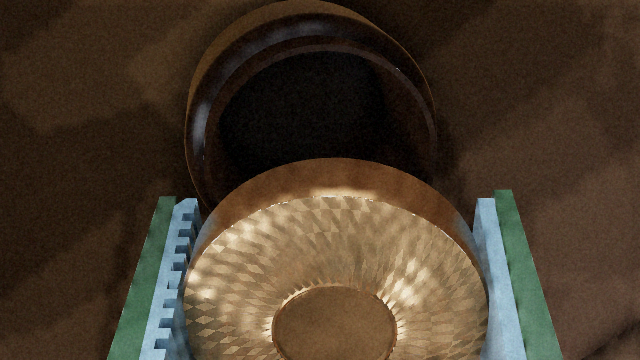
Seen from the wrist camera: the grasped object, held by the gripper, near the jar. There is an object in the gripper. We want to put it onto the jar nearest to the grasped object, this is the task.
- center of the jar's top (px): (322, 162)
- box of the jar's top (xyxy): [204, 44, 437, 267]
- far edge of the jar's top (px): (359, 261)
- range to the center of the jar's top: 14.9 cm
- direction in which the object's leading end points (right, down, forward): [0.03, -0.51, 0.86]
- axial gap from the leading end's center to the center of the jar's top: 13.4 mm
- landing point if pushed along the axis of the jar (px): (325, 252)
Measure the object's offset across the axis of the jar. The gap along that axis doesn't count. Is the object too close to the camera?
No.
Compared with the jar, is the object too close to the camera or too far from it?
Too far
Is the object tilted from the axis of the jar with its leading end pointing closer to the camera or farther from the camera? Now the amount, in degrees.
closer, 7 degrees
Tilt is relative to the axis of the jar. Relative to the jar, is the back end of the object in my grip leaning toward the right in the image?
No
